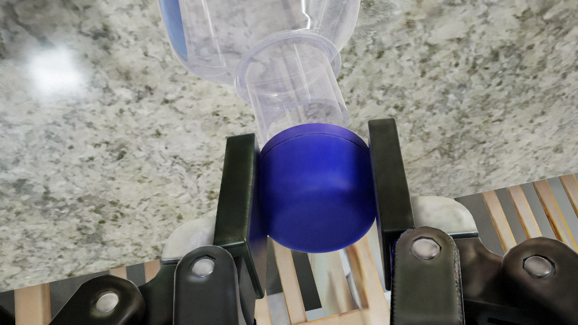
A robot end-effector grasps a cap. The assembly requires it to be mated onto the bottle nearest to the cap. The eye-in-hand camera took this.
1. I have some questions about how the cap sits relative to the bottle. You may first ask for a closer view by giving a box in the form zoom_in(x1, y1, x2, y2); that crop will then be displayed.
zoom_in(200, 80, 440, 320)
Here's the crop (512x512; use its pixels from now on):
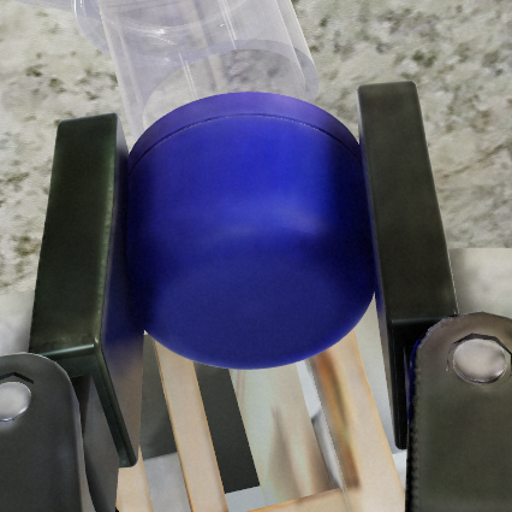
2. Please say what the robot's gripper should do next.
Swing the cap's rear end 10° right and 13° to the far side, pivoting on its leading end. Move the cap 2.6 mm to the near side. Then push it straight on.
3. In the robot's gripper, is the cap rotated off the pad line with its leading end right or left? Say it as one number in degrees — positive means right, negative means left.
0
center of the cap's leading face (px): (244, 181)
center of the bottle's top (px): (224, 105)
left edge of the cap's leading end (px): (127, 201)
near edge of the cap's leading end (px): (221, 91)
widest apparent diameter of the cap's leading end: 243 px
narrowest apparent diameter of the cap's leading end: 168 px
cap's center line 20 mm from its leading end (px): (251, 307)
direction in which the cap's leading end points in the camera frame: [-0.01, -0.72, 0.70]
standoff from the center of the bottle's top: 10.2 mm
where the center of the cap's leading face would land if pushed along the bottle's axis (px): (224, 118)
